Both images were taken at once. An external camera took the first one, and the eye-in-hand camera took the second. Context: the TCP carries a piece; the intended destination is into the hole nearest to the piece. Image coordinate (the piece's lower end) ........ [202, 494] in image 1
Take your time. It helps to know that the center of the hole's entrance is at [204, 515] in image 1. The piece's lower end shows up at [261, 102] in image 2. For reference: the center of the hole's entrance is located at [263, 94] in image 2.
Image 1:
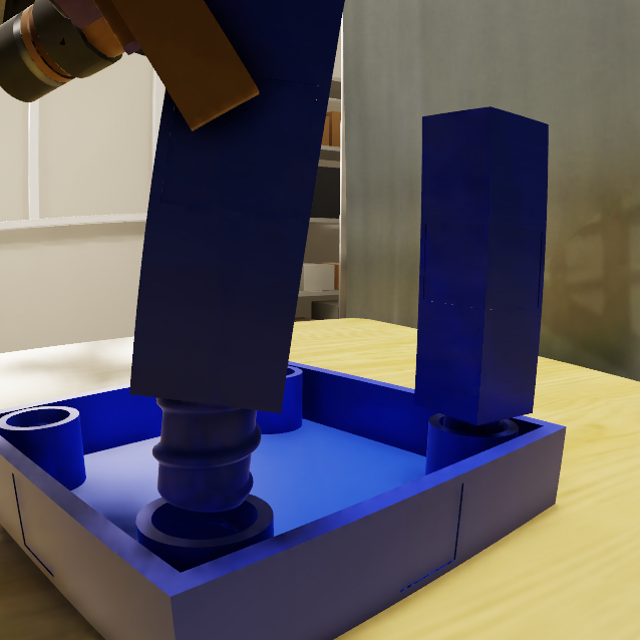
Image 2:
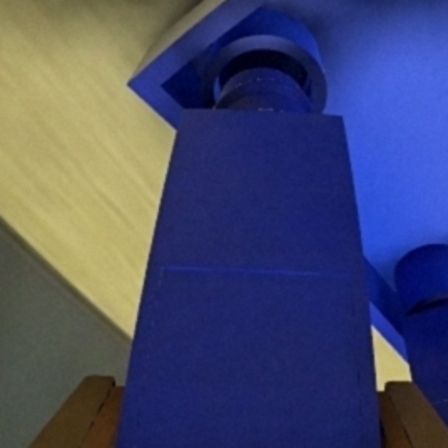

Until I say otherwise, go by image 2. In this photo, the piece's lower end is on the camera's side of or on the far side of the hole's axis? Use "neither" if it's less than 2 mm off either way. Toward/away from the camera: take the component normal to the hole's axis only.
neither

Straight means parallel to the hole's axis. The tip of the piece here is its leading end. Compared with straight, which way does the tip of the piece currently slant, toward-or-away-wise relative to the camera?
Toward the camera

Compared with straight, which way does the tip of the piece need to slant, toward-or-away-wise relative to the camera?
Away from the camera
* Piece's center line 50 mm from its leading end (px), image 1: [227, 268]
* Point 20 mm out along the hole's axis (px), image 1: [199, 431]
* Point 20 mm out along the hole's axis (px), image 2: [262, 132]
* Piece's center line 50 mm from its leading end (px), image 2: [255, 268]
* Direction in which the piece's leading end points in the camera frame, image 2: [0.05, -0.85, 0.53]
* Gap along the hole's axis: 5.4 mm
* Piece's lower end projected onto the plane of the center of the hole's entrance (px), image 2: [262, 93]
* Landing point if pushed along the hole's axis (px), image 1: [203, 515]
